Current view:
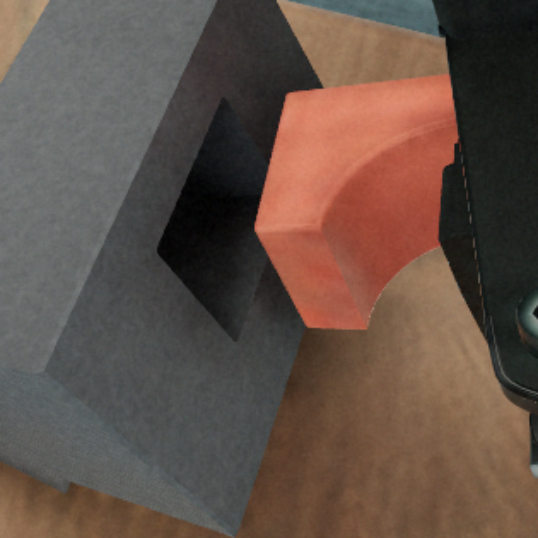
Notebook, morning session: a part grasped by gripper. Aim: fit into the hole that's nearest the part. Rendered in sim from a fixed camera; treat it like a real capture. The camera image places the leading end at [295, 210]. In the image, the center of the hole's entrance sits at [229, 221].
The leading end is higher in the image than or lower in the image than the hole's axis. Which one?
higher
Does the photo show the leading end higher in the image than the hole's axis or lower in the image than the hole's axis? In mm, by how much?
higher, 2.4 mm
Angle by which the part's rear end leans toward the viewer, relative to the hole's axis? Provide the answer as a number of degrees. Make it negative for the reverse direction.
-8.3
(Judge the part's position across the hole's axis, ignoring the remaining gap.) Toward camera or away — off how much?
9.5 mm away from the camera.
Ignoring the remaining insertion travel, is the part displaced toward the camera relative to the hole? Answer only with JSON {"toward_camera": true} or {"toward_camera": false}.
{"toward_camera": false}
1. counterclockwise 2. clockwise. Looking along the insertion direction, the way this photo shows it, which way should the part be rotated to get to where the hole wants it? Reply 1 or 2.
1
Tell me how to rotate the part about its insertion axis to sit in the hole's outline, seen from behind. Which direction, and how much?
Counterclockwise, 3.5 degrees
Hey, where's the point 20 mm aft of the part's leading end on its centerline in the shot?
[421, 204]
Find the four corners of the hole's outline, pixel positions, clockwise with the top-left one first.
[223, 94], [290, 196], [236, 344], [155, 251]
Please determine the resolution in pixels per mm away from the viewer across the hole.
3.3
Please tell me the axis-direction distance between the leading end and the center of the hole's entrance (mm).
6.7 mm
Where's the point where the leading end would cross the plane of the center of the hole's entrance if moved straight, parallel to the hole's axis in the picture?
[259, 208]
